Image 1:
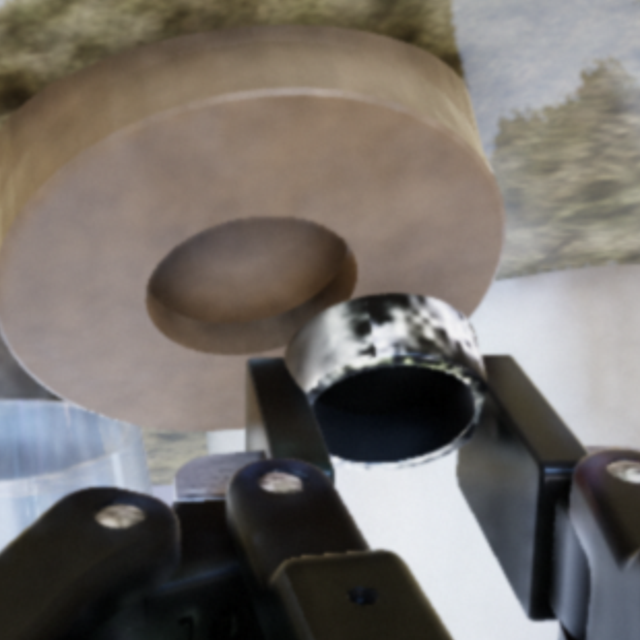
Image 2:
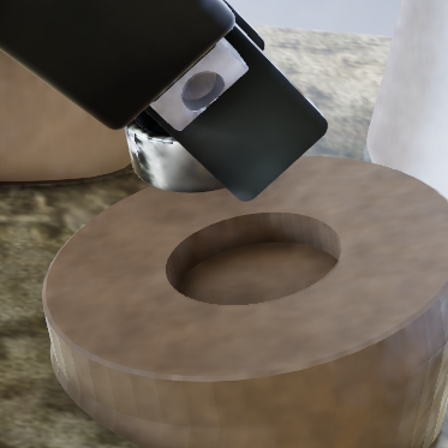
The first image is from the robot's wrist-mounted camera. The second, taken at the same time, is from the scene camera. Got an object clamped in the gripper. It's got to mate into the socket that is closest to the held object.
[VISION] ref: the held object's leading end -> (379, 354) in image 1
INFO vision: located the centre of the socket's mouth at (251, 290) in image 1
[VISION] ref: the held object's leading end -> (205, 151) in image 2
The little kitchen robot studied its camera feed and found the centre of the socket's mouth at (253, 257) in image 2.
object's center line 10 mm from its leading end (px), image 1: (389, 410)
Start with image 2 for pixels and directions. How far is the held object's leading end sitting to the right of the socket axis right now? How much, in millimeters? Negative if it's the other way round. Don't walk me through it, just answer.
-5.4
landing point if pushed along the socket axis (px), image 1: (355, 274)
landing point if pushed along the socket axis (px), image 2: (218, 222)
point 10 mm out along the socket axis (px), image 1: (262, 340)
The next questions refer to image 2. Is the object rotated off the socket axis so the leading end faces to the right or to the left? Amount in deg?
0°
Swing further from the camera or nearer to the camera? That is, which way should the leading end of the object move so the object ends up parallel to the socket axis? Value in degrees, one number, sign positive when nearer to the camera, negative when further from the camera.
6
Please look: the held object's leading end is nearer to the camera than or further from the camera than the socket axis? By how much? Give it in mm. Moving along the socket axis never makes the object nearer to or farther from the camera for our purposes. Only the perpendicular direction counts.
further, 15.4 mm
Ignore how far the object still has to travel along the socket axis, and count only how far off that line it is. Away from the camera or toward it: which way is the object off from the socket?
away
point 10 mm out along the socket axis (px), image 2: (245, 211)
